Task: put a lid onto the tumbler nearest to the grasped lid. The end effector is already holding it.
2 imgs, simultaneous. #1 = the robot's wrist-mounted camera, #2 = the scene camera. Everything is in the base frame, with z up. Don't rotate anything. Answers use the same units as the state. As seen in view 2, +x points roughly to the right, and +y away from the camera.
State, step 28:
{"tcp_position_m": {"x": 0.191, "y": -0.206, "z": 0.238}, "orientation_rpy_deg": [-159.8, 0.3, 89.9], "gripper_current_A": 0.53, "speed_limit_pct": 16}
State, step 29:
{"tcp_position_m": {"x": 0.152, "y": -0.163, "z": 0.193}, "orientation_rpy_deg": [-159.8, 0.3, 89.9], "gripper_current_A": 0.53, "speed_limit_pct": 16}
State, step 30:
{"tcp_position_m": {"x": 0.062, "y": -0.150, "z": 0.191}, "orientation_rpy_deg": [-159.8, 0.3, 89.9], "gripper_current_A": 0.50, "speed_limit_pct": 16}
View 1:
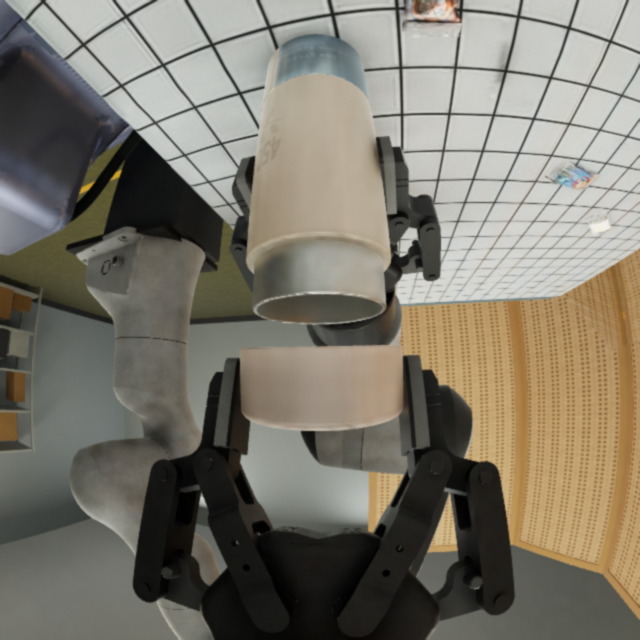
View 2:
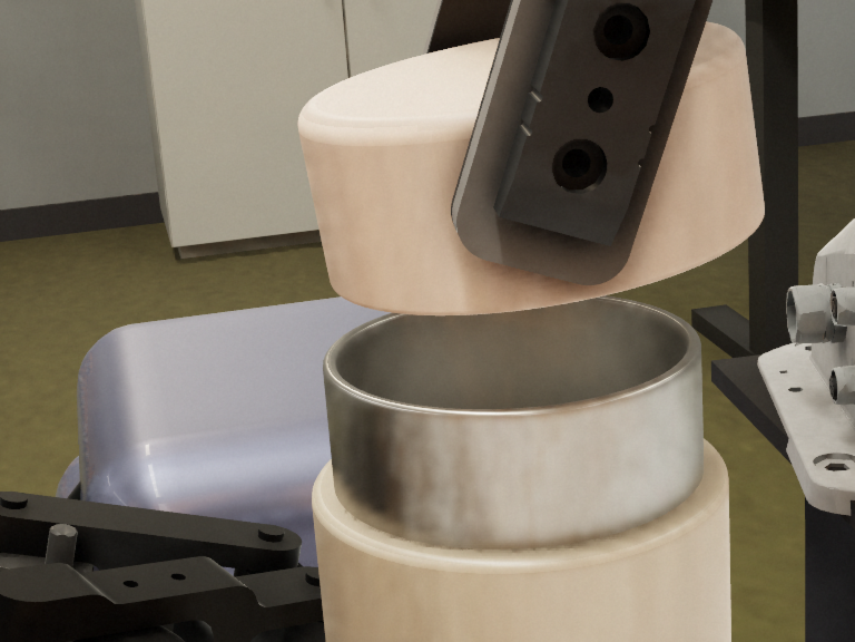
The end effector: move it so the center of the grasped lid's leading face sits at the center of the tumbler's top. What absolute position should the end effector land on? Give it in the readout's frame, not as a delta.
{"x": 0.056, "y": -0.149, "z": 0.175}
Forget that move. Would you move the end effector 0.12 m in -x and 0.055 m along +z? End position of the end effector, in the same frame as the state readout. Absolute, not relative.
{"x": -0.058, "y": -0.150, "z": 0.246}
